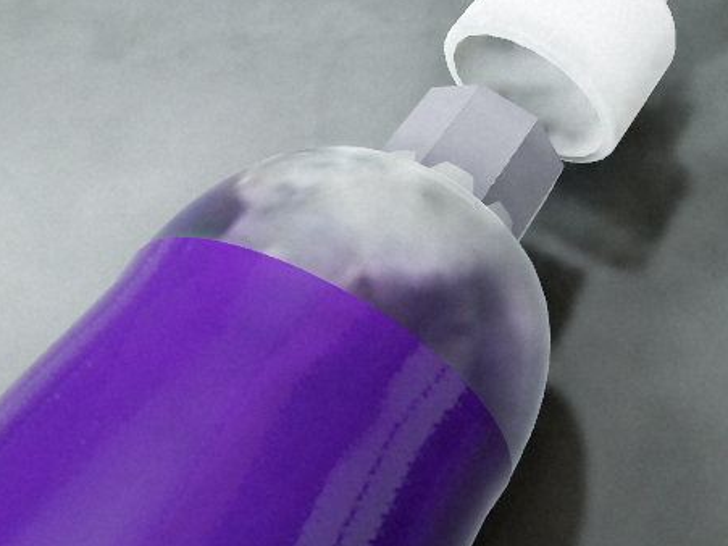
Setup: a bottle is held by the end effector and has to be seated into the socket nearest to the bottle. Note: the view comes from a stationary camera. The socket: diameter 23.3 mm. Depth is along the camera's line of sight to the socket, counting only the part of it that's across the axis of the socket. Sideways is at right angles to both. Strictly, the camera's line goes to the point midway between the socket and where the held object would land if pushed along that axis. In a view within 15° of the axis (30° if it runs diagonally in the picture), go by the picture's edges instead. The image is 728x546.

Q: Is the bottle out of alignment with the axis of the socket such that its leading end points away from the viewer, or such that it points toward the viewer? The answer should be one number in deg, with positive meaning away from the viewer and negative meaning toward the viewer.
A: +11
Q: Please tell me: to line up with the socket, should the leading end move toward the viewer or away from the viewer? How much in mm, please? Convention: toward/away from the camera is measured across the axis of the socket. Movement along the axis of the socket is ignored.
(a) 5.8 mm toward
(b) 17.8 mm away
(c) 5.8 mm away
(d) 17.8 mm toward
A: a
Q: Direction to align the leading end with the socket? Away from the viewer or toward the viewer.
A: toward
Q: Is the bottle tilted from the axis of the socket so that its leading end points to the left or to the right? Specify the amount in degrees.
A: left, 1°
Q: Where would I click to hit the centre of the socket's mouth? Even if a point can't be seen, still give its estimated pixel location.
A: (527, 98)
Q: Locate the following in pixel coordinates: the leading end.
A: (491, 143)
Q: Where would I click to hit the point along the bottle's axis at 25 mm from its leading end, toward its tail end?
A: (393, 282)
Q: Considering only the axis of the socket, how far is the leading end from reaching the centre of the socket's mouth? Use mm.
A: 6.0 mm
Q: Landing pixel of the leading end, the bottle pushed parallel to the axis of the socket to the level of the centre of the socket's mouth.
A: (514, 112)
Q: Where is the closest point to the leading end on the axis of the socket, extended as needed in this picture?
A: (503, 130)
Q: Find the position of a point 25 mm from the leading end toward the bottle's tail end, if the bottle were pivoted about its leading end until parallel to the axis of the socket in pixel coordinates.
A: (381, 291)
